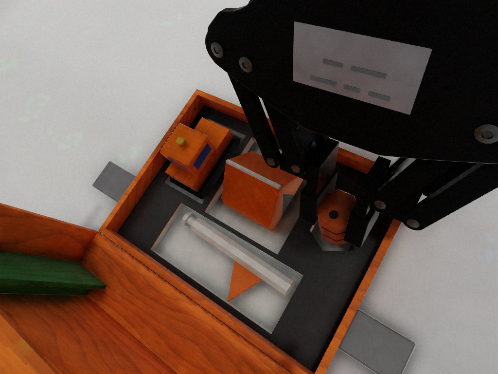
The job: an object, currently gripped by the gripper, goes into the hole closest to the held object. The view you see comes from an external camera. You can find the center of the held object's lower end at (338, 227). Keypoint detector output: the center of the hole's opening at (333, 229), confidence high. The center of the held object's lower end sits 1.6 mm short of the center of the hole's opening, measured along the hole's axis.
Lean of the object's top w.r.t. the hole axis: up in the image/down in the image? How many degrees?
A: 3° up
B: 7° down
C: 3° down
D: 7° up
D
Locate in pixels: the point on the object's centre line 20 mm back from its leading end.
(337, 209)
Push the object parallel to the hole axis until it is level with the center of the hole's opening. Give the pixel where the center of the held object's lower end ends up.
(338, 228)
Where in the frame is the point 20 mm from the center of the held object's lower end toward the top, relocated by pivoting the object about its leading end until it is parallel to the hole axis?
(338, 215)
